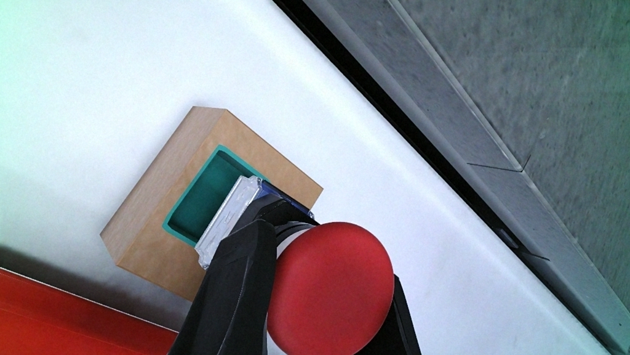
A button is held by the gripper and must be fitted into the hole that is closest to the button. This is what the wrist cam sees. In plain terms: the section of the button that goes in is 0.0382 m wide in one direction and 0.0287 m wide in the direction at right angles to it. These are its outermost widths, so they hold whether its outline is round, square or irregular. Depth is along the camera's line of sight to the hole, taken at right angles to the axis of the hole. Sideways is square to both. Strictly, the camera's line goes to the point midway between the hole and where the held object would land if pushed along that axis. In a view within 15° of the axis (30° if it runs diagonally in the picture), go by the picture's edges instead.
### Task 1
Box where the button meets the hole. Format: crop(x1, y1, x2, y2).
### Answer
crop(80, 35, 400, 355)
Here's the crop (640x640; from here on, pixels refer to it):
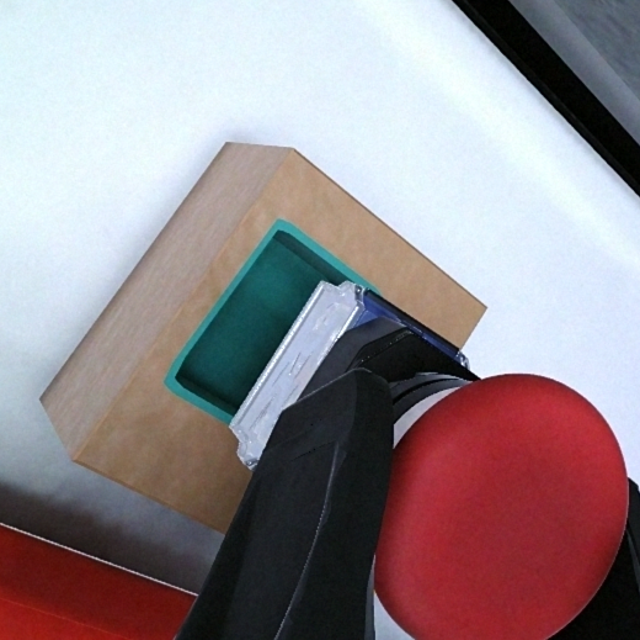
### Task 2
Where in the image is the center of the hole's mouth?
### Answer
(280, 337)
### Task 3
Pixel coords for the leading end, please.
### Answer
(332, 385)
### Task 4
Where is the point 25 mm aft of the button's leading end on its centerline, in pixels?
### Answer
(378, 420)
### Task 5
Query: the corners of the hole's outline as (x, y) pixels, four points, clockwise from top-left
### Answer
(278, 224), (377, 299), (281, 444), (169, 380)
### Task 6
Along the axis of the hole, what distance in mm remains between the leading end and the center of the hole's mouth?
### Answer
34 mm
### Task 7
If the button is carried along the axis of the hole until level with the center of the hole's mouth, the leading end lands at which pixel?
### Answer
(272, 348)
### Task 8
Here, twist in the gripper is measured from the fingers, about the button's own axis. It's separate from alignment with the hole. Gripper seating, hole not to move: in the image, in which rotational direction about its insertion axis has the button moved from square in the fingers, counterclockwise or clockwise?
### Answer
Clockwise
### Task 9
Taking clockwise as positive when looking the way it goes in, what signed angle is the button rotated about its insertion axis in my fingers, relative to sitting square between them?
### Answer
6°
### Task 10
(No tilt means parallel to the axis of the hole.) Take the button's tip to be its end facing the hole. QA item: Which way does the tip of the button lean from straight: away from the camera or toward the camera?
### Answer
The tip leans 6° away from the camera.
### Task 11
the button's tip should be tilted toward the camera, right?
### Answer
yes
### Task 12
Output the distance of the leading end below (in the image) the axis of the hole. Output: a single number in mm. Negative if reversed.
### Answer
3
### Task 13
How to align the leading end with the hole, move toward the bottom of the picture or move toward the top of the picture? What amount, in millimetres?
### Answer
3 mm up
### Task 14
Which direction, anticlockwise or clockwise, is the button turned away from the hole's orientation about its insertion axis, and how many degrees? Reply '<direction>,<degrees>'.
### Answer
anticlockwise,3
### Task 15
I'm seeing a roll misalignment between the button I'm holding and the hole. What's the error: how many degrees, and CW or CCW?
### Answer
3° CCW
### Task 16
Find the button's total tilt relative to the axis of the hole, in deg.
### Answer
6
